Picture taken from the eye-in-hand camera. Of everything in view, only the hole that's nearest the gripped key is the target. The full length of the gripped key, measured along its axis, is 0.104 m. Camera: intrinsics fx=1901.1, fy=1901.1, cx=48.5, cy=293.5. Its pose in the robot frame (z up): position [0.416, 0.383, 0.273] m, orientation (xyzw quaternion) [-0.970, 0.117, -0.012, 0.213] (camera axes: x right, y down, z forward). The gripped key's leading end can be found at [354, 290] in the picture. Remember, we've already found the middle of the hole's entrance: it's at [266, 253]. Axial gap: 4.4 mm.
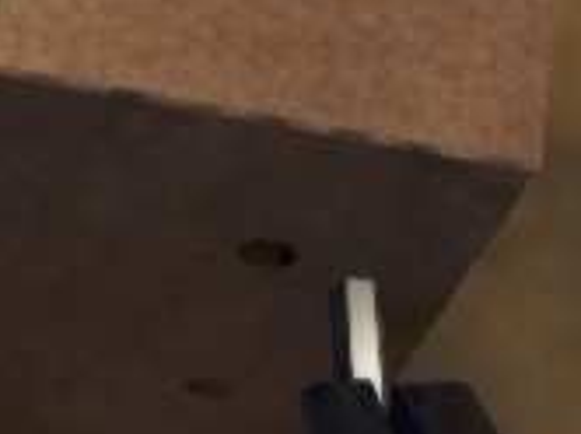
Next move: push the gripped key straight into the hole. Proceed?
Not yet. Swing the gripped key's back end 8 deg to the left and 12 deg further from the camera, pivoting on its leading end. Move the gripped key 9.5 mm to the left and 2.8 mm further from the camera. Then slide it straight in.
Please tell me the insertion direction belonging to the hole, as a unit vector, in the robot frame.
[0.39, 0.92, 0.00]
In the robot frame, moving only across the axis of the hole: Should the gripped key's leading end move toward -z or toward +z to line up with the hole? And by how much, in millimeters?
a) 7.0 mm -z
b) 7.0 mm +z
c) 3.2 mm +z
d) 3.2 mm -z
d
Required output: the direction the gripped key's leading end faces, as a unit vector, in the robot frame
[0.26, 0.94, -0.21]
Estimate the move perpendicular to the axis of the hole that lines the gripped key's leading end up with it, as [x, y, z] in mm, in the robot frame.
[-8.6, 3.6, -3.2]
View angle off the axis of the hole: 64 deg
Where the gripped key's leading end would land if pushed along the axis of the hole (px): [358, 252]
